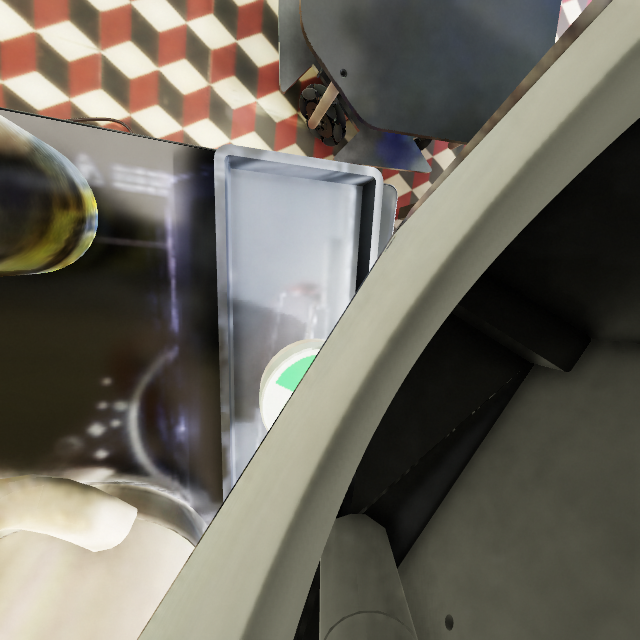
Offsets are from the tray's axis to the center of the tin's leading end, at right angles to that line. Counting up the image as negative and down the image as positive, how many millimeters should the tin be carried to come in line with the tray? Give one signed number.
-3.3 mm

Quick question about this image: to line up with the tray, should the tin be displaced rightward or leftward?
It should be displaced leftward.

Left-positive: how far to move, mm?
2.3 mm
